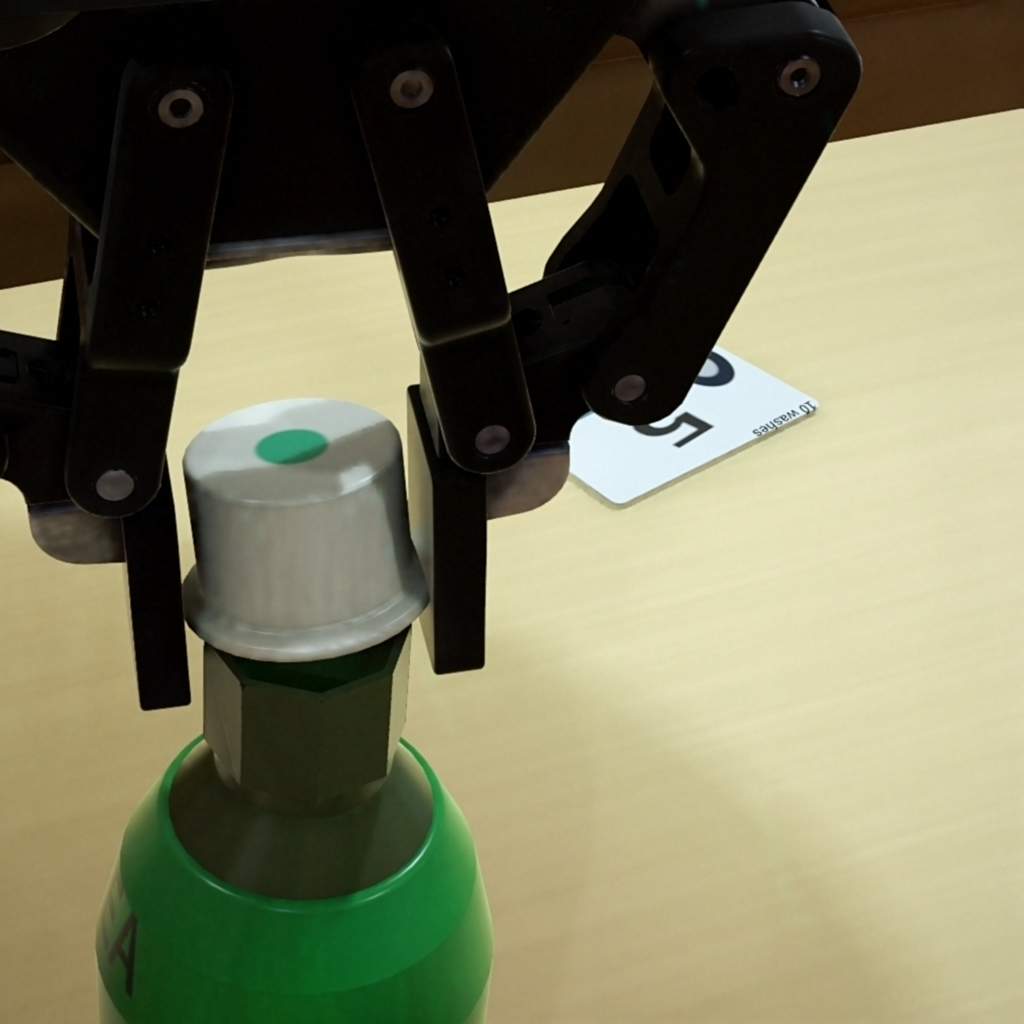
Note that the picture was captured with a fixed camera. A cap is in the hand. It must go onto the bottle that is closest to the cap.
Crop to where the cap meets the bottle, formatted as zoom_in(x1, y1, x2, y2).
zoom_in(50, 400, 520, 870)
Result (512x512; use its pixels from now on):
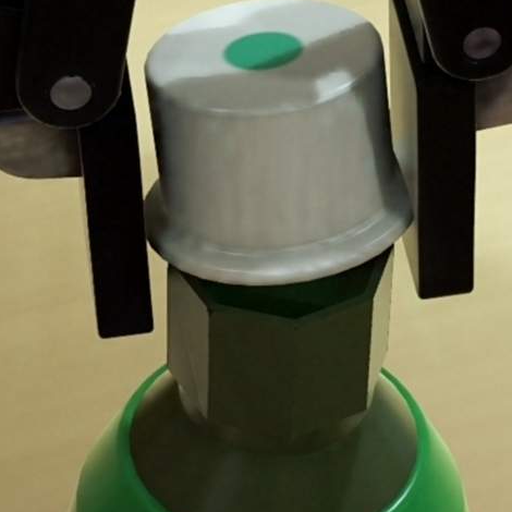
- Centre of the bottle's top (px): [282, 249]
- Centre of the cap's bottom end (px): [281, 210]
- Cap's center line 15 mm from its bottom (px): [269, 109]
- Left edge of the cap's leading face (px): [140, 222]
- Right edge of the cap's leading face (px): [422, 199]
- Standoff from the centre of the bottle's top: 4.6 mm
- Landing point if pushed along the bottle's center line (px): [280, 238]
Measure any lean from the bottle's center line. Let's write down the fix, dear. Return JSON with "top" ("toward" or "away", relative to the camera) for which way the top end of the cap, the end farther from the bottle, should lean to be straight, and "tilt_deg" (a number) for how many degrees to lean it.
{"top": "toward", "tilt_deg": 9.1}
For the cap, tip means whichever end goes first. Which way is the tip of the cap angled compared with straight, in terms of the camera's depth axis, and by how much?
Toward the camera, 9.1°
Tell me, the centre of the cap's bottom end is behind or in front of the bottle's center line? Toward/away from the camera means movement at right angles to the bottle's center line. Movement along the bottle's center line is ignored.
Behind
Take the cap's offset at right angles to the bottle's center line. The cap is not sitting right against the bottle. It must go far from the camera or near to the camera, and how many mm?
Near to the camera, by 2.2 mm.
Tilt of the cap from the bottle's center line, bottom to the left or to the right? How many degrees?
7.8 deg right
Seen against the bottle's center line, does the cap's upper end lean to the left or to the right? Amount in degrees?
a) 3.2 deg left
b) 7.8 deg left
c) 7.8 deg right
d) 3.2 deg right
b
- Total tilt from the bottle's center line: 12.0 deg
